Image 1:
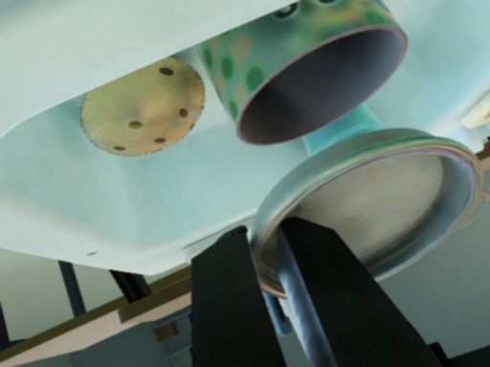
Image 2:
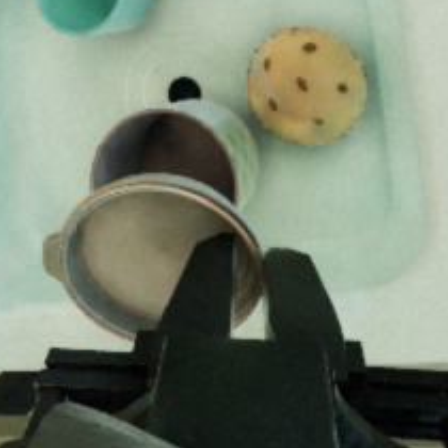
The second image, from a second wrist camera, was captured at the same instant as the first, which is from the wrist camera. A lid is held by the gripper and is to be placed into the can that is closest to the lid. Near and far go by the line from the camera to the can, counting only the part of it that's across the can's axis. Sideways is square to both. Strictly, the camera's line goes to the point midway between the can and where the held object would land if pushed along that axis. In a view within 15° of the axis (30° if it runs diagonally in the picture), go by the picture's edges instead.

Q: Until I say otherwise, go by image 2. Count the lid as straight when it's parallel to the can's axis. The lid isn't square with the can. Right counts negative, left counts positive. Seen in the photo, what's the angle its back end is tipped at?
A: -7°
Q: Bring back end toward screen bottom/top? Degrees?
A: Toward screen top, 23°
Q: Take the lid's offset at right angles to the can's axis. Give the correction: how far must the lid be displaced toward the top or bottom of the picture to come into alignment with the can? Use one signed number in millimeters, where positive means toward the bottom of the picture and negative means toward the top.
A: -10.2 mm
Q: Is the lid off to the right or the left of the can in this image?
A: The right
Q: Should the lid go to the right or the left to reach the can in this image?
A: The left
